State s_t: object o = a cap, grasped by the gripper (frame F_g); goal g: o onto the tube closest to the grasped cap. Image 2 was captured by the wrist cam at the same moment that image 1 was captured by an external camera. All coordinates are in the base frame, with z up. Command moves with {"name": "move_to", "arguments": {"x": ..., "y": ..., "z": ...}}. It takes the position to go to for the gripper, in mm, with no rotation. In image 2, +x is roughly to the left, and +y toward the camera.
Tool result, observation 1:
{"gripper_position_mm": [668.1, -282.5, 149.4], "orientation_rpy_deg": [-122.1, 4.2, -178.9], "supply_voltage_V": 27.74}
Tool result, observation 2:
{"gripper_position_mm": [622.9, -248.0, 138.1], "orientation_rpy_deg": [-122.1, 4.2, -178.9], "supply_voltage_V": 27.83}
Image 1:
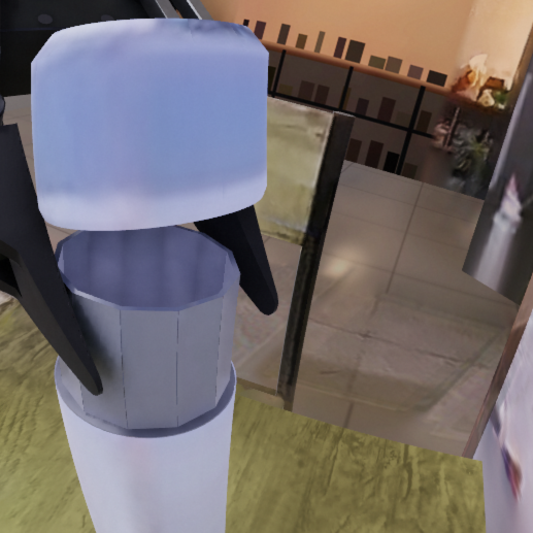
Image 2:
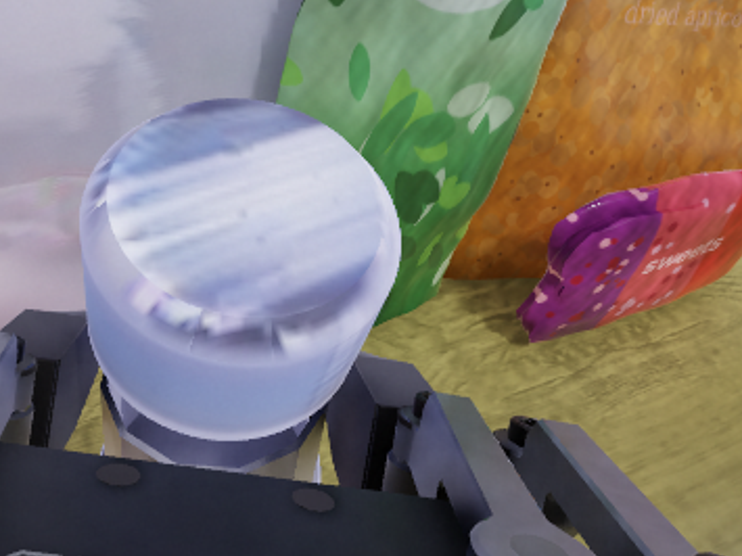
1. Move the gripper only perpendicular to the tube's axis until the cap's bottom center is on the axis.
{"name": "move_to", "arguments": {"x": 623.5, "y": -245.8, "z": 138.1}}
